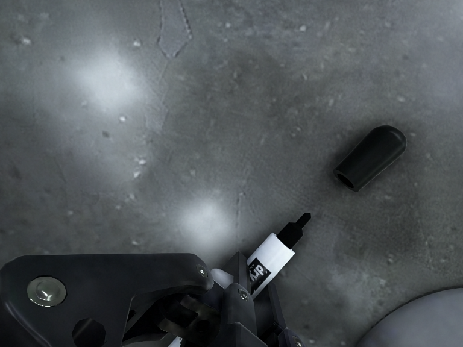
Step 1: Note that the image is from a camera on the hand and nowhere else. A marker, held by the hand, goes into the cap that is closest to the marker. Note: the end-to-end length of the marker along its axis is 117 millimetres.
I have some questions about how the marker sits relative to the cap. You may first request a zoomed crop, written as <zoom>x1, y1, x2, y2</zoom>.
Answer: <zoom>230, 140, 370, 280</zoom>
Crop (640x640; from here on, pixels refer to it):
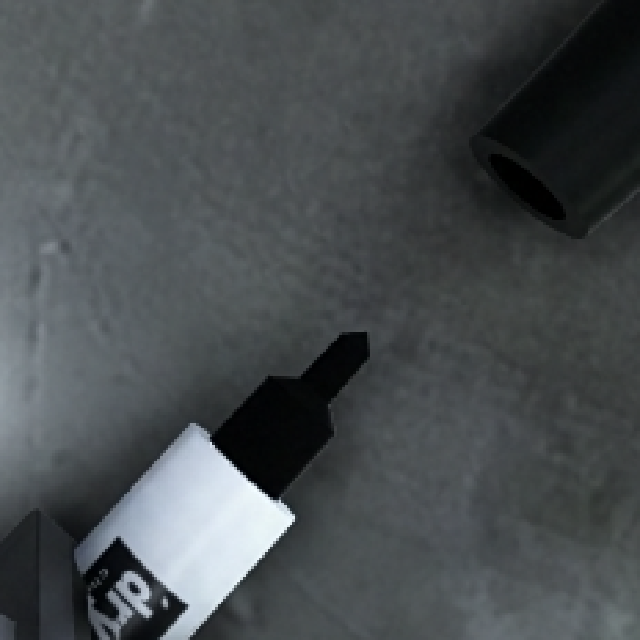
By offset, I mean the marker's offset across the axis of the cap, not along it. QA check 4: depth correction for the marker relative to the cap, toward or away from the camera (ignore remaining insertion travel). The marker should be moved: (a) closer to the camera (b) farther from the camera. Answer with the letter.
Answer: b
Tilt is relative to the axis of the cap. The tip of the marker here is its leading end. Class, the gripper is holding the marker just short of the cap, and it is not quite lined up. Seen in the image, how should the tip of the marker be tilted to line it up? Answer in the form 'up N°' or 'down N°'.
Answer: down 4°
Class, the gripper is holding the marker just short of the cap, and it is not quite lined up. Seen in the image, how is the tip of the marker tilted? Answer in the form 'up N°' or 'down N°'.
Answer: up 4°
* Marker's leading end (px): [367, 331]
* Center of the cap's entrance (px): [526, 186]
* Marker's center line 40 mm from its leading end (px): [129, 594]
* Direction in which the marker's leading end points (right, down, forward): [0.67, -0.74, -0.01]
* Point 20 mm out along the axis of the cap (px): [398, 307]
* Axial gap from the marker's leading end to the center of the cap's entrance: 25 mm
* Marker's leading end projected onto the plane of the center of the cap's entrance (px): [528, 181]
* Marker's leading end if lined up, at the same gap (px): [368, 335]
